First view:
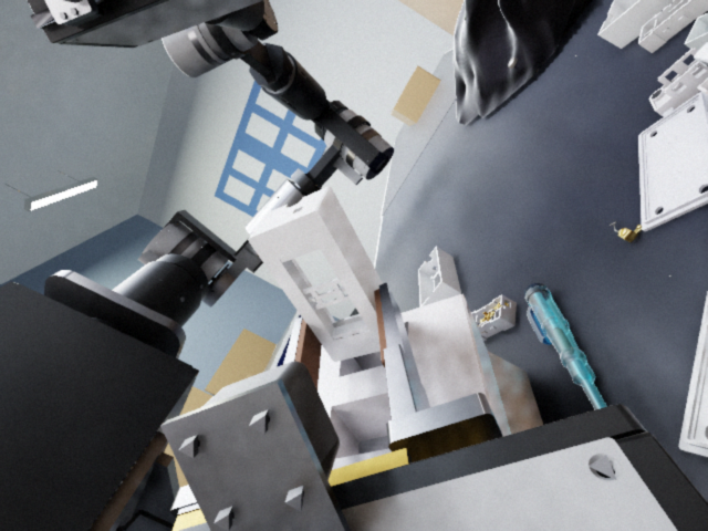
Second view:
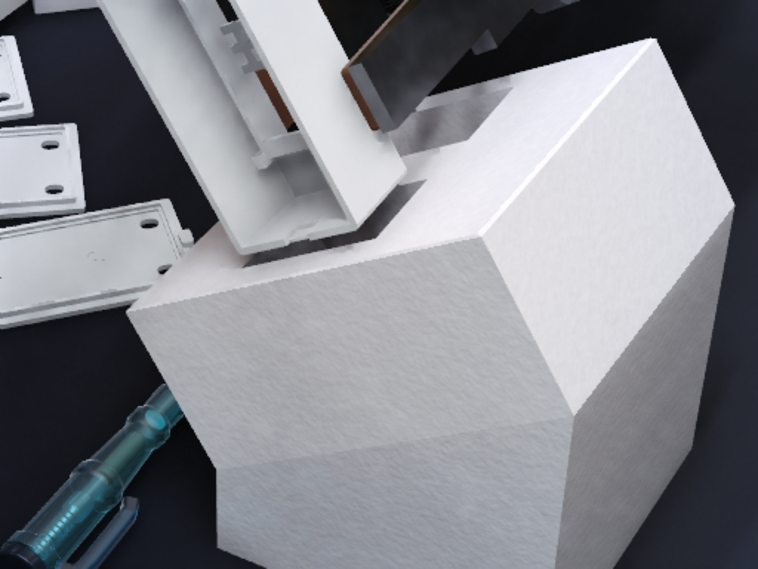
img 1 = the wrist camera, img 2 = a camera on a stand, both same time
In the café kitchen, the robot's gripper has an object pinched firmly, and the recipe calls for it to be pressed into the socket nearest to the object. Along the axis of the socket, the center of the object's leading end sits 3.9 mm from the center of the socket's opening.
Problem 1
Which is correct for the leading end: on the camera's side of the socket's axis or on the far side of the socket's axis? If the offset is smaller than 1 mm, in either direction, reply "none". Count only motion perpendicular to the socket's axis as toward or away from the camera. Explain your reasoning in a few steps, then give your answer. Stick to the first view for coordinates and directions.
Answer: The first view: leading end at [366, 339], socket at [373, 348]
The second view: leading end at [326, 215], socket at [336, 223]
Let g be the gap along the axis, d the offset away from the first view's camera, and s the offset to the right in the first view
s ≈ -0.3 mm
In the first view it looks 5.9 mm out along the axis: 0.78 g + 0.63 d = 5.9
In the second view it looks 2.4 mm out along the axis: 0.95 g - 0.28 d + 0.09 s = 2.4
Solving: g = 3.9 mm, d = 4.5 mm
So: Far side
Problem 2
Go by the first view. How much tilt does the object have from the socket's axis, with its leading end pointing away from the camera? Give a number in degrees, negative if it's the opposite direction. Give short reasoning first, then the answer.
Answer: Leading end at [366, 339]
50 mm back along its center line: [319, 263]
If it were straight, that would be at [318, 263]
The difference has a component of 0.5 px towards the camera
At about 0.87 px/mm, that's 0.5 / 0.87 = 0.6 mm
Its tail end leans asin(0.6 / 50) = 1° that way, so its leading end points away from the camera
So: 1
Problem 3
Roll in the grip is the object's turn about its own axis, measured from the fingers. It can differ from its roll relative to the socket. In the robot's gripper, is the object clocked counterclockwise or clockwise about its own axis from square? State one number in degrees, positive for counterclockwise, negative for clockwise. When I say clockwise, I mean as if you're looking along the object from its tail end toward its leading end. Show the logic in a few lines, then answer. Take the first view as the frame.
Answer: Across its leading end, its midline runs from [336, 347] to [399, 330]
Square in the fingers, that would run from [335, 351] to [399, 326]
So it's rolled about 9° clockwise
So: -9
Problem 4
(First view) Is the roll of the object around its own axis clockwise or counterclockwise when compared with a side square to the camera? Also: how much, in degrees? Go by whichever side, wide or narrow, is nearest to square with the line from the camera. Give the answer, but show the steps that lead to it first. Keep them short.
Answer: Across its leading end, its midline runs from [336, 347] to [399, 330]
Square to the camera, that would run from [336, 358] to [396, 320]
So it's rolled about 28° clockwise
So: 28° clockwise
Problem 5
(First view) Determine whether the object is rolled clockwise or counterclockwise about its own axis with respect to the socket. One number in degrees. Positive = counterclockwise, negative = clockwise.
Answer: -2
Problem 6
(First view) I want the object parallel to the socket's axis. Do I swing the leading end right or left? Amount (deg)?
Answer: 1° right
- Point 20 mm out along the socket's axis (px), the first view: [355, 321]
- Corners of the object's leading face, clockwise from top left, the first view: [339, 332], [400, 315], [398, 347], [332, 363]
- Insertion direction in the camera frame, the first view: [0.45, 0.77, 0.44]
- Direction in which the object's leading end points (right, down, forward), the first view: [0.44, 0.78, 0.45]
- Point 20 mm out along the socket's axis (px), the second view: [294, 144]
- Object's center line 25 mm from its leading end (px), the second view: [272, 116]
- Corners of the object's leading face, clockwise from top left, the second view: [239, 256], [295, 203], [414, 175], [359, 229]
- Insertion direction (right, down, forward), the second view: [0.45, 0.83, 0.32]
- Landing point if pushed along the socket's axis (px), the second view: [334, 231]
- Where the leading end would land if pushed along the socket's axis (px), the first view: [369, 344]
